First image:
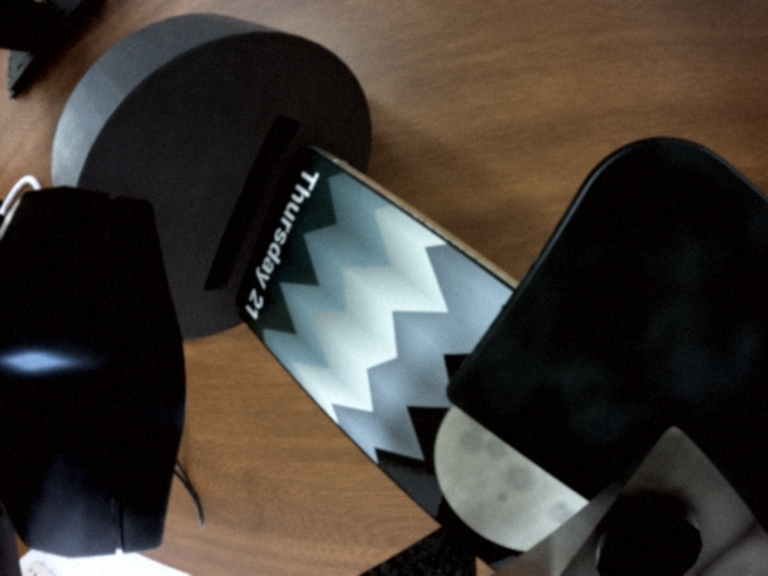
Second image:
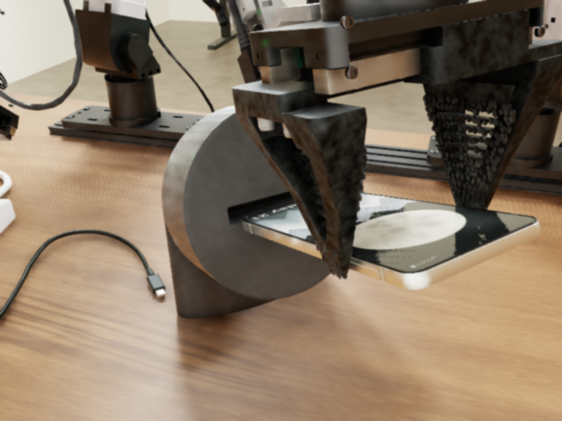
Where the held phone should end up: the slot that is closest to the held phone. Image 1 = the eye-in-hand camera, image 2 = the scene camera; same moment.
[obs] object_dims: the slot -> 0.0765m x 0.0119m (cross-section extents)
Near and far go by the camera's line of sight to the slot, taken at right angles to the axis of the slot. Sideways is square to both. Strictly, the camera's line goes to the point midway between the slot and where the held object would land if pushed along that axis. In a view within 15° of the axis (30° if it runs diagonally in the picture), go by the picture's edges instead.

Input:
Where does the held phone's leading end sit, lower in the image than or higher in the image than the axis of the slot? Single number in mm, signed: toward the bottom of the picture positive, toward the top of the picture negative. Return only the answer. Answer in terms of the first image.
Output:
0.0
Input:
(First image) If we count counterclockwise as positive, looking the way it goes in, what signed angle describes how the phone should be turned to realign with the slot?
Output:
-2.4°
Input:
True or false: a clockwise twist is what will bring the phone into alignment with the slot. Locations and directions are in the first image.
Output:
True
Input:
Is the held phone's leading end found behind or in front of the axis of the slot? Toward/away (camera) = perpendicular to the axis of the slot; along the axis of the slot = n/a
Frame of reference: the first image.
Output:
behind
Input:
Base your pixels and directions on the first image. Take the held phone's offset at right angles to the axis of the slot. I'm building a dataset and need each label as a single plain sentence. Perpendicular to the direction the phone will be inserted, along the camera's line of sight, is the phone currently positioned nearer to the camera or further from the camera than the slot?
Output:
It is positioned further from the camera.
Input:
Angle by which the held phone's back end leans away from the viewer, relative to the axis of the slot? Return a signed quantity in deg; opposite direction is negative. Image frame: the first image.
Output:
-1.2
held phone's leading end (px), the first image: (267, 229)
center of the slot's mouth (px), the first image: (246, 209)
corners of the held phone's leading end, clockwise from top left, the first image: (295, 146), (310, 150), (247, 299), (232, 300)
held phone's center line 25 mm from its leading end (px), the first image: (307, 268)
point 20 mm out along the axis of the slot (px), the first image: (275, 237)
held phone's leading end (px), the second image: (288, 208)
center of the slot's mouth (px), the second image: (280, 202)
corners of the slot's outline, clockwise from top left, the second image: (226, 207), (328, 181), (330, 197), (230, 225)
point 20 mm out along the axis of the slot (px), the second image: (294, 206)
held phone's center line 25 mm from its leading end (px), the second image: (307, 212)
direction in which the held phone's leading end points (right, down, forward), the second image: [-0.44, -0.11, 0.89]
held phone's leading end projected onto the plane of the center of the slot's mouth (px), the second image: (280, 205)
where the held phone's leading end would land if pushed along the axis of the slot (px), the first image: (249, 212)
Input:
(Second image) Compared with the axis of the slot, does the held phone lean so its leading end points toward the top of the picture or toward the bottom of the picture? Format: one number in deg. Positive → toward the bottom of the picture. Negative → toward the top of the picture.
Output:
1.2
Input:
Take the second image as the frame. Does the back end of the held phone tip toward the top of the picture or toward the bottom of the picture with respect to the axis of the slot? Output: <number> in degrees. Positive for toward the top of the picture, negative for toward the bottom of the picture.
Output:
1.2
